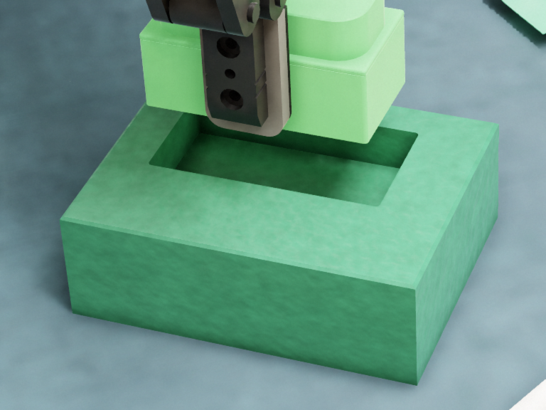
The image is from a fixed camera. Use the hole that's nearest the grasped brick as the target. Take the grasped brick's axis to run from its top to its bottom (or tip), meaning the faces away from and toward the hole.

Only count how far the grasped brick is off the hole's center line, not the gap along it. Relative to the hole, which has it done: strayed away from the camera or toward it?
away
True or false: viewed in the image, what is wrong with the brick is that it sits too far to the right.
False
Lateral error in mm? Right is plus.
-1.2 mm
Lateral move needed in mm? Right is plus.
1.2 mm
